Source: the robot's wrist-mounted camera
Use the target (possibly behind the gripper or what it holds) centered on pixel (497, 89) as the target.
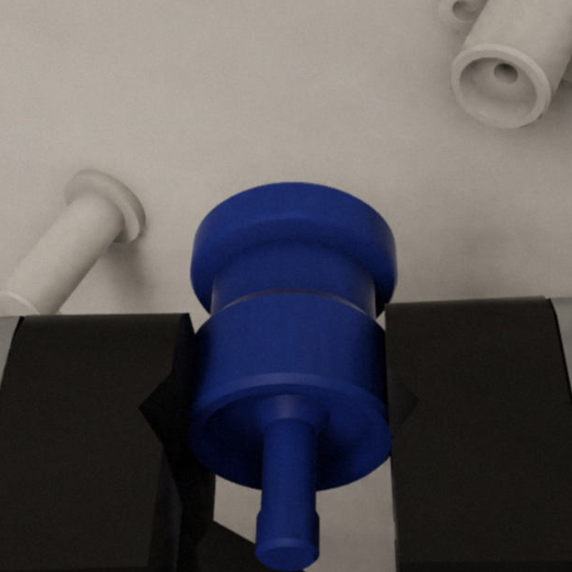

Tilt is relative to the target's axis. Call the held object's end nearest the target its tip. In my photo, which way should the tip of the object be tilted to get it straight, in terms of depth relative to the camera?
Toward the camera
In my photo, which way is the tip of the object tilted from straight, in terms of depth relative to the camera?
Away from the camera
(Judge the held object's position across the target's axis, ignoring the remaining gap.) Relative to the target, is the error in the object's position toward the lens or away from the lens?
Away from the lens
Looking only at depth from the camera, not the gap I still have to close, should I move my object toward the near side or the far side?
Toward the near side.
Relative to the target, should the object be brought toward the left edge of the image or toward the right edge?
It should be brought toward the right edge.
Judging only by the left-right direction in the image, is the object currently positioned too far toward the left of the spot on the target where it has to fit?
Yes
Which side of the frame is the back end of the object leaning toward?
Right
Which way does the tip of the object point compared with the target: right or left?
Left
